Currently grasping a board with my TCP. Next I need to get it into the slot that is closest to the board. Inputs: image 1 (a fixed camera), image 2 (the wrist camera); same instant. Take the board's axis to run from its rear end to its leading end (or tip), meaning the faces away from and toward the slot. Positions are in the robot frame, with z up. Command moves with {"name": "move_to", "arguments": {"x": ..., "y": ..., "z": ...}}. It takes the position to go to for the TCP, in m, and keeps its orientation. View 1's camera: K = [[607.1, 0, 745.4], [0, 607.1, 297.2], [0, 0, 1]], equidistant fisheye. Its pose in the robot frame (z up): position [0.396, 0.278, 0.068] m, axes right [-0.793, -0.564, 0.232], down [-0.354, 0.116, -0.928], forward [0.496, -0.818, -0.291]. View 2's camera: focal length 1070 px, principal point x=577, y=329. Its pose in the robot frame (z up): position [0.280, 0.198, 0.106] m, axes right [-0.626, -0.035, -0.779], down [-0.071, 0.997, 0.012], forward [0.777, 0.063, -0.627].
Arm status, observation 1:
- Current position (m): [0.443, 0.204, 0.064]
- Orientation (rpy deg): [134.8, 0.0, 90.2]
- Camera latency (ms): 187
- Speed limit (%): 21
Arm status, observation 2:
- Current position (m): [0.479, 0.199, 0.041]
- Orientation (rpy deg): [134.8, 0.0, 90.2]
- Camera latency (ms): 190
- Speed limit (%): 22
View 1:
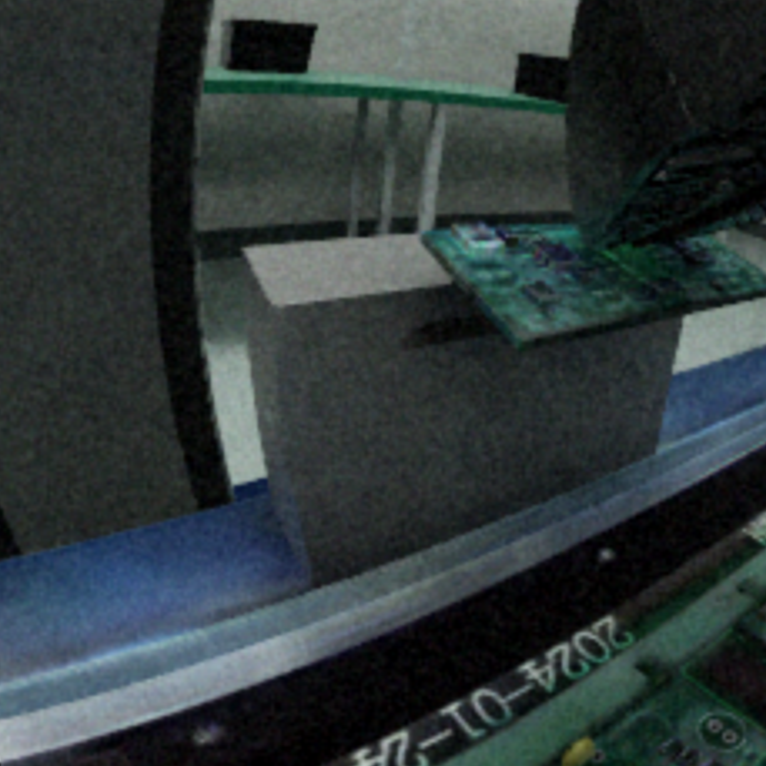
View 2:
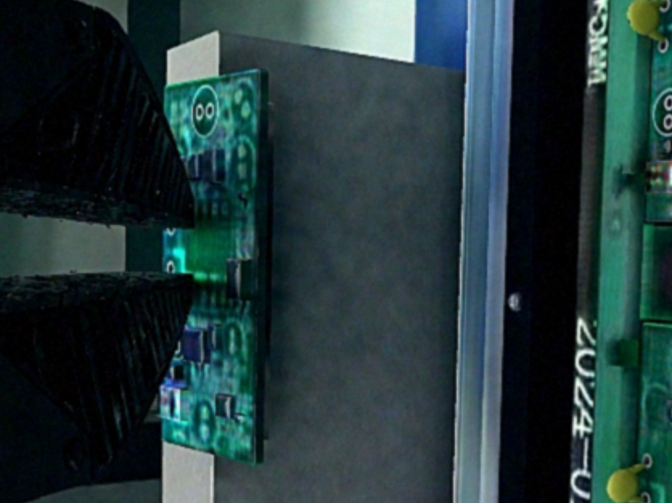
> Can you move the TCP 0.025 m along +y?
{"name": "move_to", "arguments": {"x": 0.479, "y": 0.224, "z": 0.041}}
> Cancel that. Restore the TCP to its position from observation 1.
{"name": "move_to", "arguments": {"x": 0.443, "y": 0.204, "z": 0.064}}
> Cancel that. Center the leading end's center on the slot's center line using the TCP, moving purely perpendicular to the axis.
{"name": "move_to", "arguments": {"x": 0.479, "y": 0.200, "z": 0.021}}
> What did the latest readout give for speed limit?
22%
